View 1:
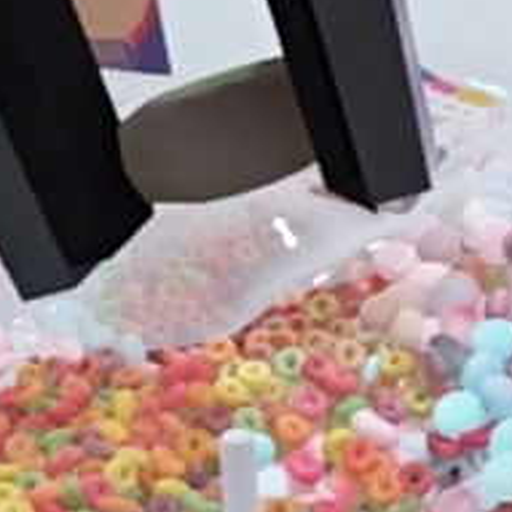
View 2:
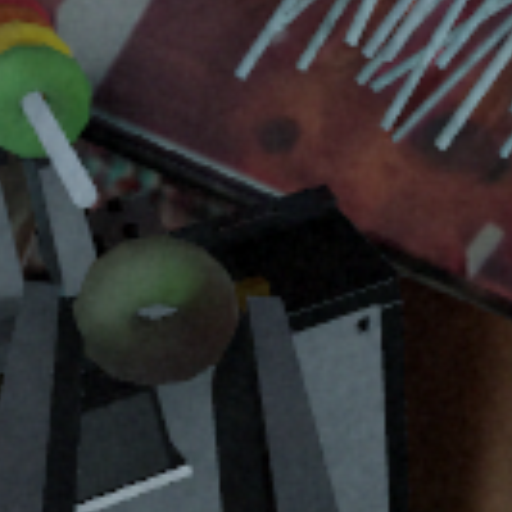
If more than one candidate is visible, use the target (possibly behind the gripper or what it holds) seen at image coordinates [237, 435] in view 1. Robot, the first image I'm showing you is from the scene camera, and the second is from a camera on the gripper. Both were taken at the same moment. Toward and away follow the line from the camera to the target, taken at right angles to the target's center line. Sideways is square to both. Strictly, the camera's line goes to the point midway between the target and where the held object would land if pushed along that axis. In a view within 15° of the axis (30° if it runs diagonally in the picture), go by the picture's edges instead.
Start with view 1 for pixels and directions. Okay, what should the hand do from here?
Tilt the grasped component's rear end 17° right, pivoting on its leading end. Shift the grasped component 2 mm left. Then slide it straight on.
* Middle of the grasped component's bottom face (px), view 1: [251, 176]
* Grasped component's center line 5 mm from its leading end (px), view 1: [229, 114]
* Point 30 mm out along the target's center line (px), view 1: [218, 74]
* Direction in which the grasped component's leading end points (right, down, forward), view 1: [0.28, 0.86, 0.44]
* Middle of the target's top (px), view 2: [86, 198]
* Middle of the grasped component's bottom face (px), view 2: [156, 289]
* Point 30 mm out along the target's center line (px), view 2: [158, 334]
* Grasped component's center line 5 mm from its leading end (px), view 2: [156, 318]
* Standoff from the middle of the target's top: 22 mm
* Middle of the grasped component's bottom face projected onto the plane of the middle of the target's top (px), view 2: [102, 195]
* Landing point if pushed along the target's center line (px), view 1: [262, 434]
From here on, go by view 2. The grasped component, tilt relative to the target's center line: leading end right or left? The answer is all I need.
Right
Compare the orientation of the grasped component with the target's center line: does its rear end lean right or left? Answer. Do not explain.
Left
